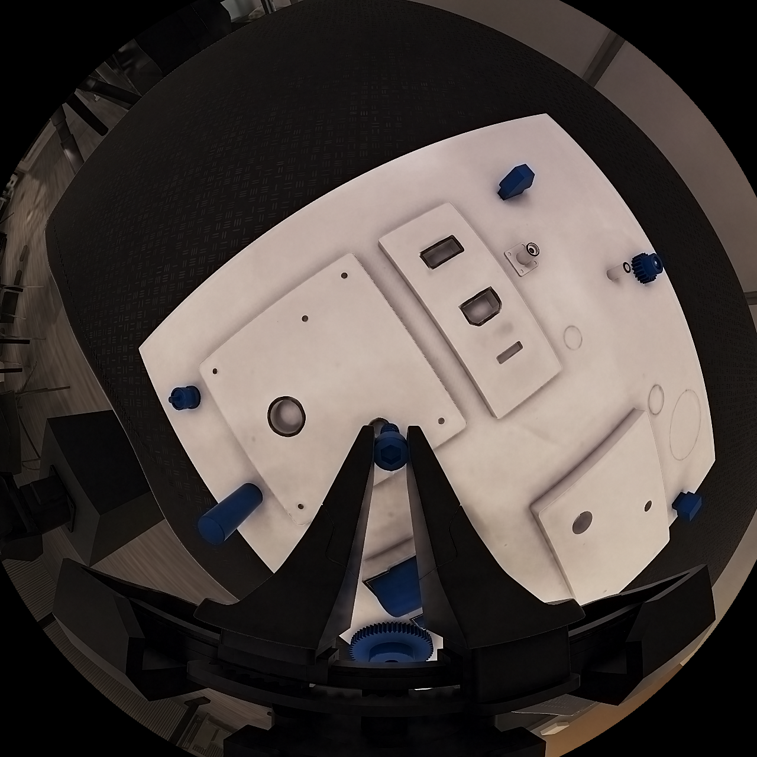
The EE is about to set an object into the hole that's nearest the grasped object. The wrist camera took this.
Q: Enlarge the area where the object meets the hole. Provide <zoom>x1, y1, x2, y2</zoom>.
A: <zoom>330, 390, 430, 490</zoom>
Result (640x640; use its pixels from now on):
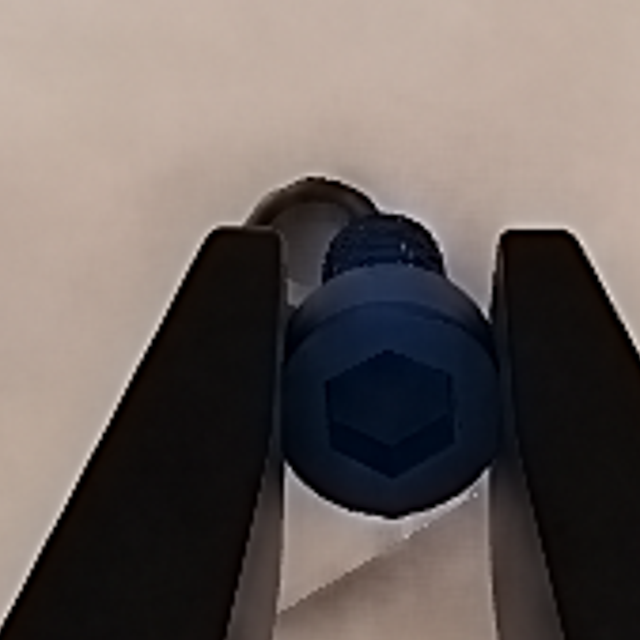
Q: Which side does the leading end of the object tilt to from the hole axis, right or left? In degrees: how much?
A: 0°
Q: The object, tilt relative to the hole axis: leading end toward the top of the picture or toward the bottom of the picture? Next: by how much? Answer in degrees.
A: Up, 5°
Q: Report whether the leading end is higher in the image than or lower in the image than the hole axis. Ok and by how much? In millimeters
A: Higher, 2.9 mm
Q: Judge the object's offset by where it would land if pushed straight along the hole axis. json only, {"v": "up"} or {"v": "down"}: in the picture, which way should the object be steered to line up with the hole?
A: {"v": "down"}
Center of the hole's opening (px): (315, 257)
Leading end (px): (383, 268)
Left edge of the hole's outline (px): (258, 257)
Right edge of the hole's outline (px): (373, 257)
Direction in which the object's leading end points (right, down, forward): [0.03, -0.11, 0.99]
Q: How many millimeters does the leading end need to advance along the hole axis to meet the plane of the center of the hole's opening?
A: Hard to tell from nearly end-on: about 12 to 28 mm. A look from the side would help.
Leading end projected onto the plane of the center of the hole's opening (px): (380, 221)
